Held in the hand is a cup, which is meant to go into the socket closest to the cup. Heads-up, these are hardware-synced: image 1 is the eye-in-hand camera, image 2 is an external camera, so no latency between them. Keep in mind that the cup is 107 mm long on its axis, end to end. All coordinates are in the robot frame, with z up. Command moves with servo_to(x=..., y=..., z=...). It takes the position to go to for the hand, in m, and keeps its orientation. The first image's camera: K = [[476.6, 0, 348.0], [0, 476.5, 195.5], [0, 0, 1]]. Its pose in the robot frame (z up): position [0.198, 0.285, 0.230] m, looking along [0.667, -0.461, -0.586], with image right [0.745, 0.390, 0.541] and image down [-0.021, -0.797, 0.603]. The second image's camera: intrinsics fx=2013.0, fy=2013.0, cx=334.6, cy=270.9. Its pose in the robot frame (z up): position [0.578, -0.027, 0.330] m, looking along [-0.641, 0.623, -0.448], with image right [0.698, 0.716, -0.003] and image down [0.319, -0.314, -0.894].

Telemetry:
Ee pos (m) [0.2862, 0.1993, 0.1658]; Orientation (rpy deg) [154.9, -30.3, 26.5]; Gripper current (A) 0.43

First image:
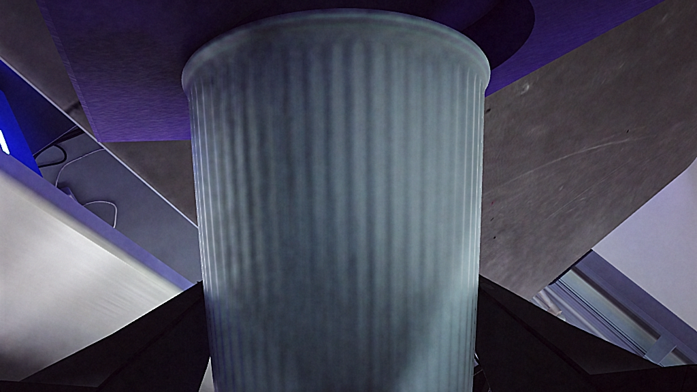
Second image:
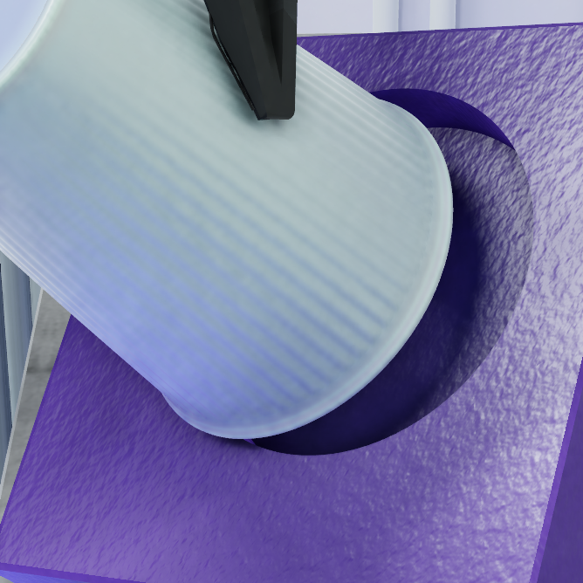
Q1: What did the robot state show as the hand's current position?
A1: [0.2862, 0.1993, 0.1658]

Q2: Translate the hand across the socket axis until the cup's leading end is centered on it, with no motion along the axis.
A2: servo_to(x=0.2940, y=0.2039, z=0.1701)
